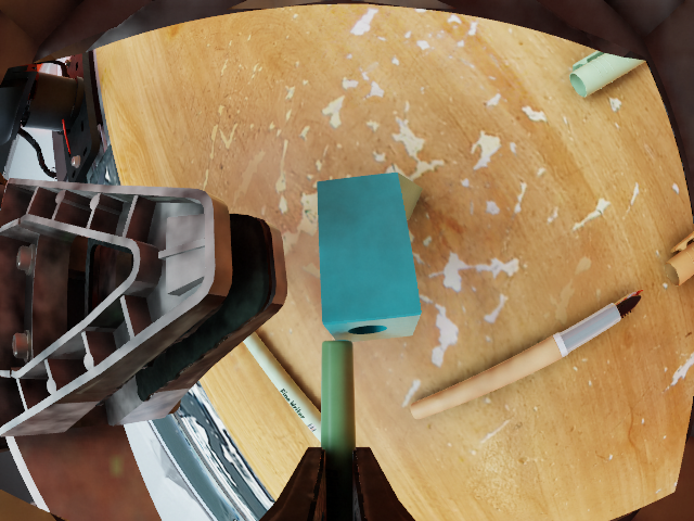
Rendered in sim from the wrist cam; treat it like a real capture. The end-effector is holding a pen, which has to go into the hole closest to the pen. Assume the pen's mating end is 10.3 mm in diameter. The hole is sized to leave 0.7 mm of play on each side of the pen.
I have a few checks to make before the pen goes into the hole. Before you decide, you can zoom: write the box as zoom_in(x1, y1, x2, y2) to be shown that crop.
zoom_in(250, 290, 420, 460)
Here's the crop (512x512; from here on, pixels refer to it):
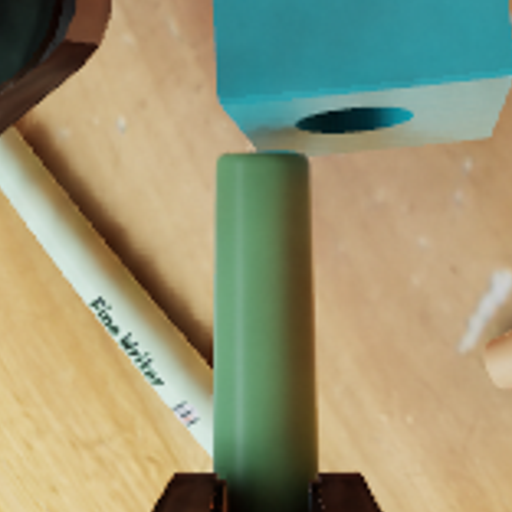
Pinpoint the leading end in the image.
(262, 152)
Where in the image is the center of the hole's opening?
(354, 120)
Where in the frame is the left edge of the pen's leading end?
(215, 152)
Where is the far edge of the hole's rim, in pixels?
(352, 132)
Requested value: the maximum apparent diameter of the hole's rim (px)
119 px
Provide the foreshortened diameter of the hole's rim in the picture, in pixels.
25 px
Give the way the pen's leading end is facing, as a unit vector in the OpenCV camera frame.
[-0.01, -0.96, 0.27]
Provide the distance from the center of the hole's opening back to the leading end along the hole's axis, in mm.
2.1 mm
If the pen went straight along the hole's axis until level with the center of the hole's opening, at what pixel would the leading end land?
(261, 131)
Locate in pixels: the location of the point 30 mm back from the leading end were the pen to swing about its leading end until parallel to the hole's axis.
(283, 454)
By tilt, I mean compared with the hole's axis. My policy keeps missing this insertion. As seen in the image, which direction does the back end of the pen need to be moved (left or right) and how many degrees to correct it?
Right, 4 degrees
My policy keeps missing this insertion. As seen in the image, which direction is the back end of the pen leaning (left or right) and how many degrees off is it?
Left, 4 degrees
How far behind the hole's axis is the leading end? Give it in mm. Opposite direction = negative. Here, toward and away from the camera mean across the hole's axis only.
1.8
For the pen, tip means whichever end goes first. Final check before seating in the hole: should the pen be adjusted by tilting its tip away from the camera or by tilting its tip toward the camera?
It should be adjusted by tilting its tip 9° away from the camera.
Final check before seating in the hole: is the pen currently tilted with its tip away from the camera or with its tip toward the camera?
It is tilted with its tip 9° toward the camera.
